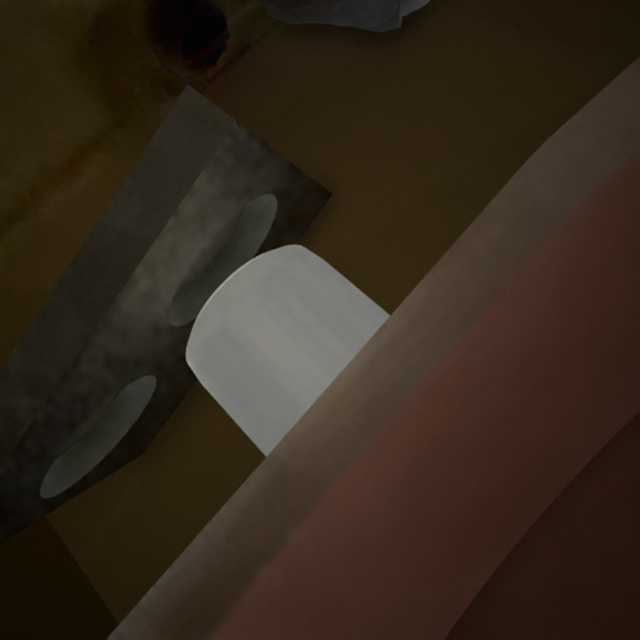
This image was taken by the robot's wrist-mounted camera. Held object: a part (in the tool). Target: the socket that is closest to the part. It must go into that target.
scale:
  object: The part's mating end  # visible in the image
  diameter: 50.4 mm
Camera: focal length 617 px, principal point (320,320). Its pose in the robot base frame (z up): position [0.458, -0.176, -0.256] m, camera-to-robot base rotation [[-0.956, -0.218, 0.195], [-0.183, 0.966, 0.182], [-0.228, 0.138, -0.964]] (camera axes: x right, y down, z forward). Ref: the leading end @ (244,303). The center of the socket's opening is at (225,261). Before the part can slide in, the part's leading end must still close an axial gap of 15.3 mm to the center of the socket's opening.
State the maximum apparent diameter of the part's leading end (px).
149
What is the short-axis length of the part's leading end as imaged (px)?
60
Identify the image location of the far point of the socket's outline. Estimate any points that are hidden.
(240,275)
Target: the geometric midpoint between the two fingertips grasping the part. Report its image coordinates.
(379,430)
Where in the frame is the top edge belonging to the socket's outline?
(276,198)
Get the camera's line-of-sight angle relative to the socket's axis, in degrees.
74
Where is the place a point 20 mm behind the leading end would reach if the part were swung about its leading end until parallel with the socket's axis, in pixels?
(297,344)
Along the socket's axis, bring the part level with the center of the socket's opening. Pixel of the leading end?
(205,271)
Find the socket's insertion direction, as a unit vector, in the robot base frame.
[0.90, -0.43, 0.00]
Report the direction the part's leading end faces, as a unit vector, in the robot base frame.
[0.87, -0.45, -0.22]
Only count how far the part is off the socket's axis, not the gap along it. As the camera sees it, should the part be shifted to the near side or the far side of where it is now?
the far side
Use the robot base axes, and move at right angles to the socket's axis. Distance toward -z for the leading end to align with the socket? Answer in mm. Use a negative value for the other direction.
11.8
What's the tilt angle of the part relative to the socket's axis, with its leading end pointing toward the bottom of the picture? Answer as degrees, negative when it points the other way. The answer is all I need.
-5
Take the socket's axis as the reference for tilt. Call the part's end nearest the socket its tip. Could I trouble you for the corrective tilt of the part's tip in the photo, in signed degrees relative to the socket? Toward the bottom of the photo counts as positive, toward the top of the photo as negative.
+5°
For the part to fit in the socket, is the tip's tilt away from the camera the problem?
Yes
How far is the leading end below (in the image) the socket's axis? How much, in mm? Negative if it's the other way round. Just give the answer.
6.2
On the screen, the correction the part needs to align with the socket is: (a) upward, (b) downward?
(a) upward
